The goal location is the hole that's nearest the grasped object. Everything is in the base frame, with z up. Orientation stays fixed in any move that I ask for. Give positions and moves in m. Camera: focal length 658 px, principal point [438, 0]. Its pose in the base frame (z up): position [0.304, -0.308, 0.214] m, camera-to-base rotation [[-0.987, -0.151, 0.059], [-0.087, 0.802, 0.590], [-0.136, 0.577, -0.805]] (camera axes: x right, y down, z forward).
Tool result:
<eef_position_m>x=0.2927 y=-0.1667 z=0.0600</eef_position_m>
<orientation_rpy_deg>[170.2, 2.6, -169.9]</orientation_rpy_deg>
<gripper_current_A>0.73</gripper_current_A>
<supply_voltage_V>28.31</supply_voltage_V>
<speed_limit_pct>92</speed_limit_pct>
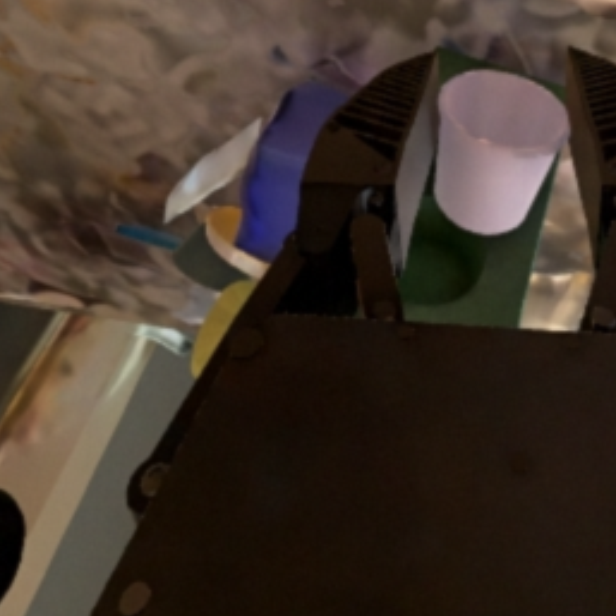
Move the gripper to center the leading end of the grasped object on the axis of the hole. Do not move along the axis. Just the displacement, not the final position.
x=0.0147 y=-0.0006 z=0.0173

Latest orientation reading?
[170.2, 2.6, -169.9]
